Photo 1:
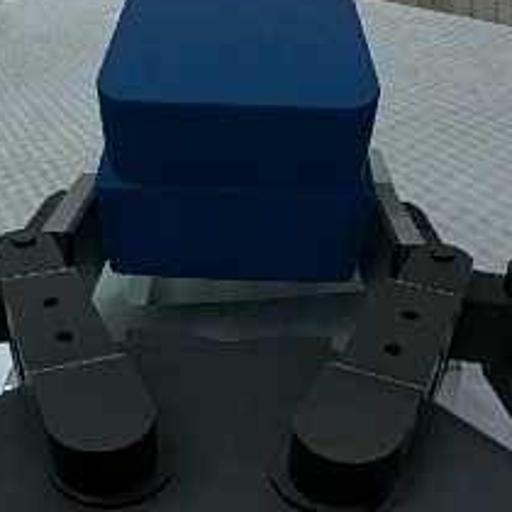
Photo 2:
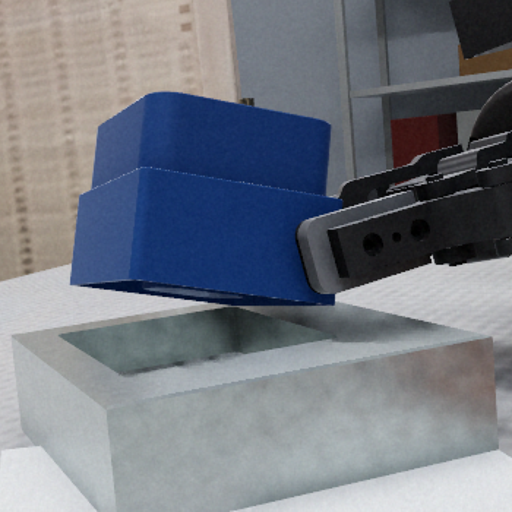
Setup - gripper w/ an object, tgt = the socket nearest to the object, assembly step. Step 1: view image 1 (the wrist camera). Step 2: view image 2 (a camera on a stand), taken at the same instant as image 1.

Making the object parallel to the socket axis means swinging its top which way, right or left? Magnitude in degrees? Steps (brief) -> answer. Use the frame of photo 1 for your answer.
Lower end at (235, 192)
50 mm back along its center line: (239, 44)
If it were straight, that would be at (214, 25)
The difference has a component of 22.7 px right
At about 3.99 px/mm, that's 22.7 / 3.99 = 5.7 mm
Its top leans asin(5.7 / 50) = 7° that way, so its lower end points left
=> left, 7°

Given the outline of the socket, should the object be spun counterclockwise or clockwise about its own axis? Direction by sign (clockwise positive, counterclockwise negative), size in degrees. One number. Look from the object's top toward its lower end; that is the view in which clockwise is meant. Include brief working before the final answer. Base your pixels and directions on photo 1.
Across its lower end, its midline runs from (126, 187) to (343, 195)
Matched to the socket, that would run from (126, 188) to (343, 194)
So it's rolled about 0°
=> 0

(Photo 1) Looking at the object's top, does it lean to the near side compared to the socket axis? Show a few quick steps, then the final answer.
If it were straight, the object would be seen about 60° from end-on
It's seen about 45° from end-on
Its top leans 60 - 45 = 15° to the near side, so its lower end points to the far side
=> yes

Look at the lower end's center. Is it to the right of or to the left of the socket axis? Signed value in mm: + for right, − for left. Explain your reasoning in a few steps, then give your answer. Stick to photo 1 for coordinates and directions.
Lower end at (235, 192), socket at (252, 227)
Gap along the axis ≈ 13.7 mm
Pushed straight in, it lands at (239, 231)
Its miss has a component of 13.0 px left
Scale that way ≈ 3.3 px/mm
Offset = 13.0 / 3.3 = 3.9 mm
=> -3.9
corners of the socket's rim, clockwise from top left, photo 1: (158, 181), (349, 165), (383, 288), (122, 305)
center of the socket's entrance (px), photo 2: (186, 335)
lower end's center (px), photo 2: (191, 294)
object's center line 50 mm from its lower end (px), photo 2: (206, 139)
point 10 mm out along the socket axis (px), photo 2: (183, 305)
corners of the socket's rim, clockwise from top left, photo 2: (55, 334), (232, 305), (340, 337), (122, 376)
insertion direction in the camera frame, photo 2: [0.11, 0.99, 0.10]
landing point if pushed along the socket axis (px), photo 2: (195, 337)
